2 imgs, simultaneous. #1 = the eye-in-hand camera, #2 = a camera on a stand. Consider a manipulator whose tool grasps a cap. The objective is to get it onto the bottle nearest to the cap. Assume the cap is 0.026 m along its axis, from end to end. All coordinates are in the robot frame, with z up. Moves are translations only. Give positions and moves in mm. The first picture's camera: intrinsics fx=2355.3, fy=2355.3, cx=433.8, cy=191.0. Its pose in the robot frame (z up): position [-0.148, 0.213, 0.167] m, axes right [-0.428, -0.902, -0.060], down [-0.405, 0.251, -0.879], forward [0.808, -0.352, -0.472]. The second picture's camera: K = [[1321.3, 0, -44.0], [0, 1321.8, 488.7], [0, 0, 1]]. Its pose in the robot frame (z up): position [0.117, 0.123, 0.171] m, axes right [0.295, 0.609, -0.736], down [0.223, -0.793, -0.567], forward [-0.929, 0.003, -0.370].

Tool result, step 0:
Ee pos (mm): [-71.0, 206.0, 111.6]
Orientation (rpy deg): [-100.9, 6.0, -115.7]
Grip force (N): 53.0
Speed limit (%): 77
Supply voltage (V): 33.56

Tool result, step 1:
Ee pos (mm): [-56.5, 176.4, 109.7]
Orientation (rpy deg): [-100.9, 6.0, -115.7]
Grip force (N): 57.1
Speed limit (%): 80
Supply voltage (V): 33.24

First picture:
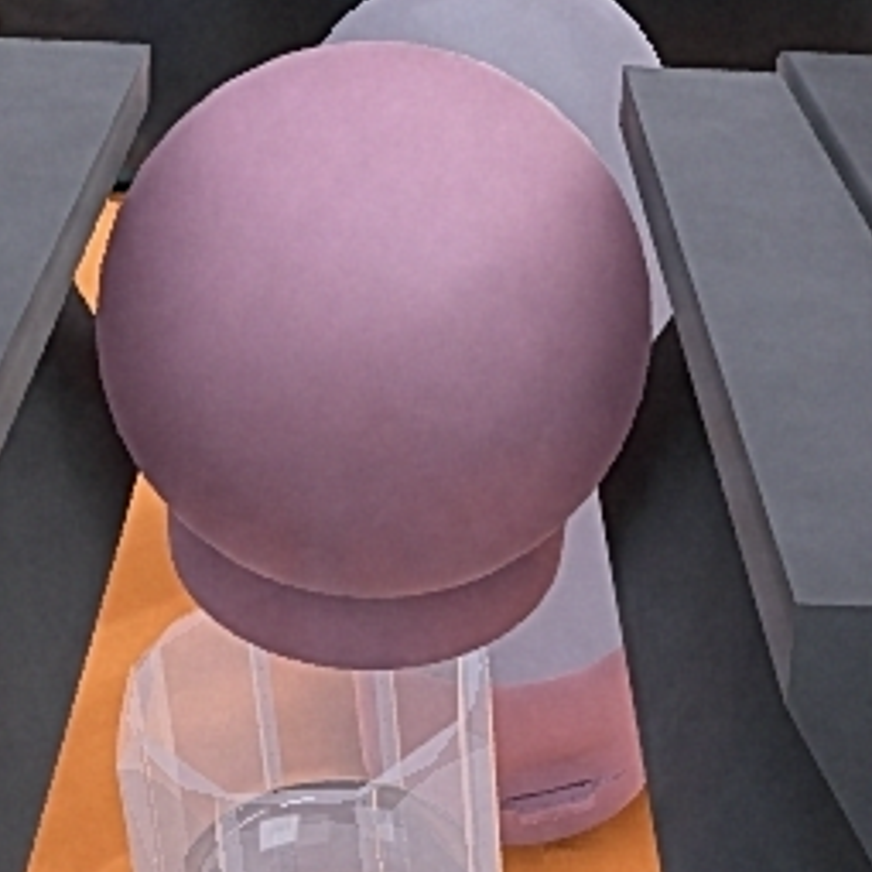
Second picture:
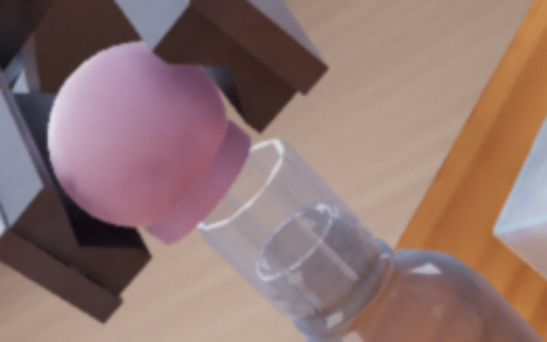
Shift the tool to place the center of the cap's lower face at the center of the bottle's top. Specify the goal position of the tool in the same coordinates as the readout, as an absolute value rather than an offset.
[-59.7, 181.5, 104.8]
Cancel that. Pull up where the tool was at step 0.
[-71.0, 206.0, 111.6]
